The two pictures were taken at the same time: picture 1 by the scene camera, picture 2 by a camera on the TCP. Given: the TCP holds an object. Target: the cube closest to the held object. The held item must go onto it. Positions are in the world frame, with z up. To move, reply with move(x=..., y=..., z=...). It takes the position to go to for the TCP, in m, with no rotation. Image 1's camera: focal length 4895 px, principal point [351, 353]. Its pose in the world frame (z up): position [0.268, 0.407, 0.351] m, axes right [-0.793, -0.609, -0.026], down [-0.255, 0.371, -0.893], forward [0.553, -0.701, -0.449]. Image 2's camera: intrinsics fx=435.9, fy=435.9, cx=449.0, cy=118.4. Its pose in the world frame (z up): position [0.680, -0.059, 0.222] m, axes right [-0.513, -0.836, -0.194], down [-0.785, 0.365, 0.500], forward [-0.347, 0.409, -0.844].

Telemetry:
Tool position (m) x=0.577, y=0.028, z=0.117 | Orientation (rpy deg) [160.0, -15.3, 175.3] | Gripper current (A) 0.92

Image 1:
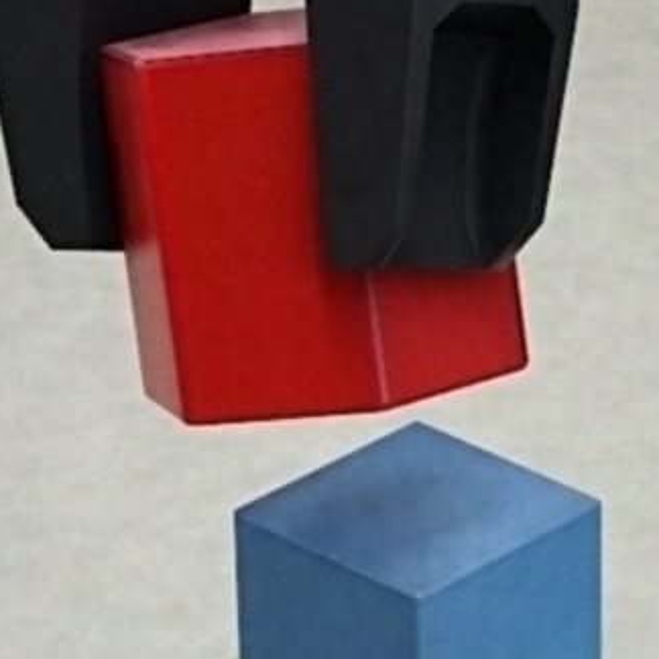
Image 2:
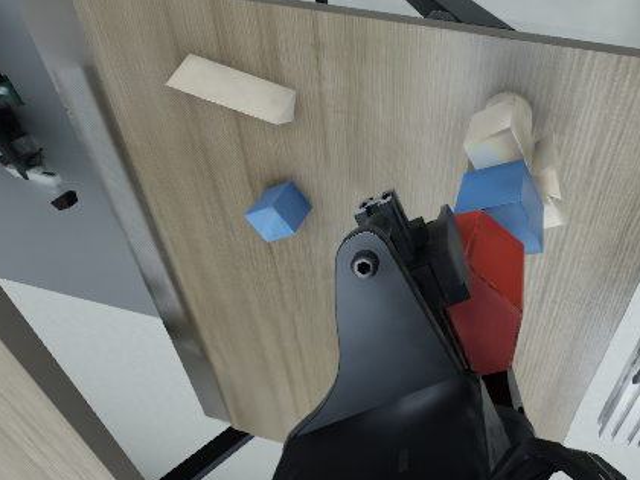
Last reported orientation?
[160.0, -15.3, 175.3]
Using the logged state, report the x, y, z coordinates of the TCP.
x=0.577, y=0.028, z=0.117
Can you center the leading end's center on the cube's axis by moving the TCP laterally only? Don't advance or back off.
move(x=0.571, y=0.021, z=0.117)
